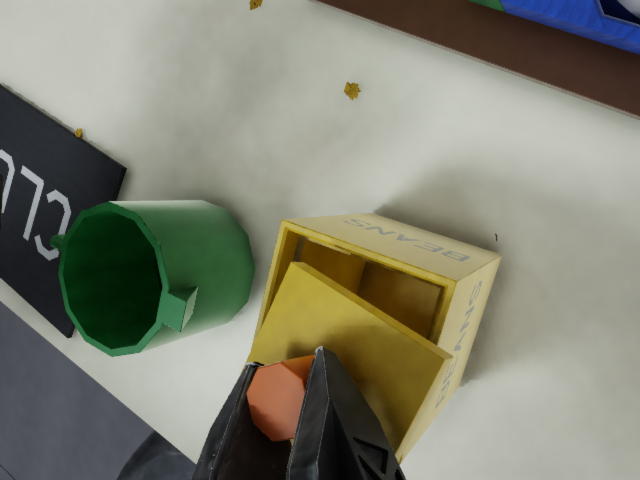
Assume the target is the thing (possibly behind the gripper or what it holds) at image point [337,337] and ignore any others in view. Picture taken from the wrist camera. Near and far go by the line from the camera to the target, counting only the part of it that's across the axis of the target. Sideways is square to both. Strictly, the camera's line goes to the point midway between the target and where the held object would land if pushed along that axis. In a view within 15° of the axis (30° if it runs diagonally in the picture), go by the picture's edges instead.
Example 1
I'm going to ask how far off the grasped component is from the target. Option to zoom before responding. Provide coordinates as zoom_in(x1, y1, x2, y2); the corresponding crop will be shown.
zoom_in(170, 110, 540, 480)
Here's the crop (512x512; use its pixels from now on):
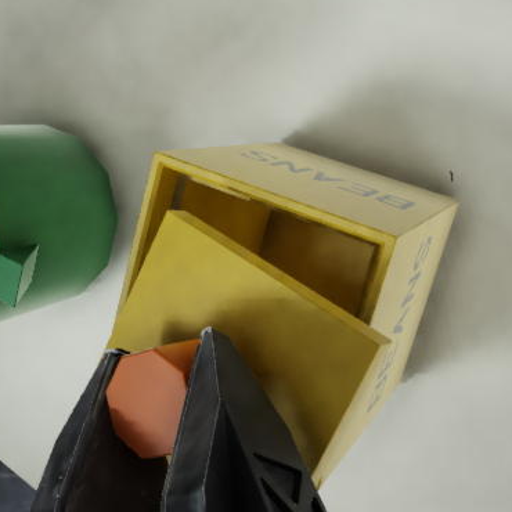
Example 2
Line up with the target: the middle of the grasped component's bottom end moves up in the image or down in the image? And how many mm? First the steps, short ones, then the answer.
Leading end at [231, 378], target at [232, 315]
Gap along the axis ≈ 10.0 mm
Pushed straight in, it lands at [253, 363]
Its miss has a component of 52.1 px down in the image
Scale that way ≈ 5.2 px/mm
Offset = 52.1 / 5.2 = 10.0 mm
=> up, 10.0 mm
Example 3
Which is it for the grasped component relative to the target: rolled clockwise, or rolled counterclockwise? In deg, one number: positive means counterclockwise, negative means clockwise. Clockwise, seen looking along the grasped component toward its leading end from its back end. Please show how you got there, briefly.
Across its leading end, its midline runs from [144, 313] to [334, 456]
Matched to the target, that would run from [139, 328] to [341, 439]
So it's rolled about 8° clockwise
=> -8
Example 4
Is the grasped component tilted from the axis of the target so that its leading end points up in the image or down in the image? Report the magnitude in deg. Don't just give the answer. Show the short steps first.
Leading end at [231, 378]
20 mm back along its center line: [169, 397]
If it were straight, that would be at [176, 417]
The difference has a component of 21.2 px up in the image
At about 6.42 px/mm, that's 21.2 / 6.42 = 3.3 mm
Its back end leans asin(3.3 / 20) = 9° that way, so its leading end points down in the image
=> down, 9 degrees
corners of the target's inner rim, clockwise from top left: [159, 163], [382, 243], [310, 478], [110, 373]
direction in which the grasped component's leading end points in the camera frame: [0.53, 0.08, 0.85]
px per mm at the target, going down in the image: 5.1
